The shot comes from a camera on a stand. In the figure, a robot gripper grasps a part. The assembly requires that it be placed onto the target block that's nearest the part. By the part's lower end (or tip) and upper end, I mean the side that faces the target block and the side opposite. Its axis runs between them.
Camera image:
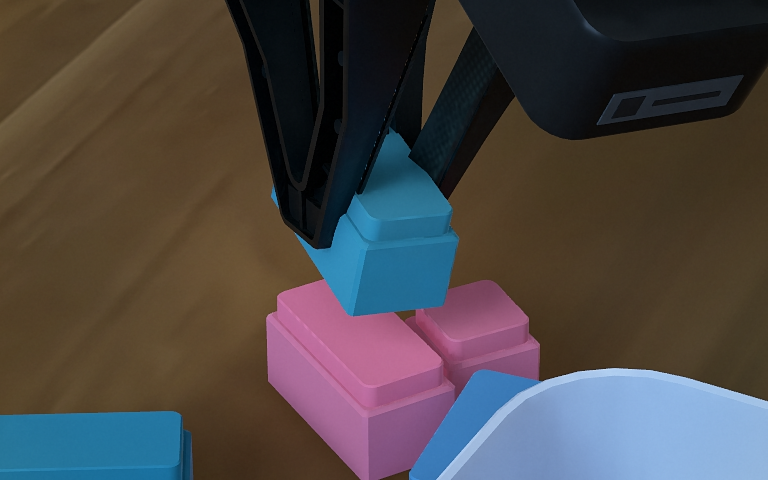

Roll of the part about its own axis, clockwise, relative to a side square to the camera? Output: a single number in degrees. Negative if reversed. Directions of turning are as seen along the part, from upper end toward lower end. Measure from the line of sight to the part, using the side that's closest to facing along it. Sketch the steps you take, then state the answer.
Across its lower end, its midline runs from (307, 255) to (403, 245)
Square to the camera, that would run from (304, 239) to (407, 261)
So it's rolled about 29° anticlockwise
=> -29
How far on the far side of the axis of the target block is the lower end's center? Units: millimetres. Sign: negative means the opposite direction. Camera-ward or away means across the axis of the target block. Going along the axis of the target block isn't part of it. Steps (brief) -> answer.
Lower end at (356, 250), target block at (359, 327)
Gap along the axis ≈ 13.3 mm
Pushed straight on, it lands at (356, 308)
Its miss has a component of 18.9 px further from the camera
Scale that way ≈ 2.88 px/mm
Offset = 18.9 / 2.88 = 6.6 mm
=> 6.6
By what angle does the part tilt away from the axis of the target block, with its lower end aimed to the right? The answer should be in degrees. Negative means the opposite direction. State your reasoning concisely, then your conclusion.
Lower end at (356, 250)
10 mm back along its center line: (365, 207)
If it were straight, that would be at (355, 205)
The difference has a component of 9.3 px to the right
At about 5.32 px/mm, that's 9.3 / 5.32 = 1.7 mm
Its upper end leans asin(1.7 / 10) = 10° that way, so its lower end points to the left
=> -10
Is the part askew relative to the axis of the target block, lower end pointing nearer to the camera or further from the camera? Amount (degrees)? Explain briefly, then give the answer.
If it were straight, the part would be seen about 58° from end-on
It's seen about 56° from end-on
Its upper end leans 58 - 56 = 2° nearer to the camera, so its lower end points further from the camera
=> Further, 2°
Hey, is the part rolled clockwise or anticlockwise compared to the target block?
Clockwise
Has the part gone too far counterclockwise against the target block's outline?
No
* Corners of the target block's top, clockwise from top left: (271, 293), (351, 269), (449, 362), (366, 389)
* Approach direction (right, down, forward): [0.00, 0.85, 0.53]
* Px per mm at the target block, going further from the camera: 2.9
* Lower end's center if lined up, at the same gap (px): (358, 268)
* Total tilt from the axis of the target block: 10°
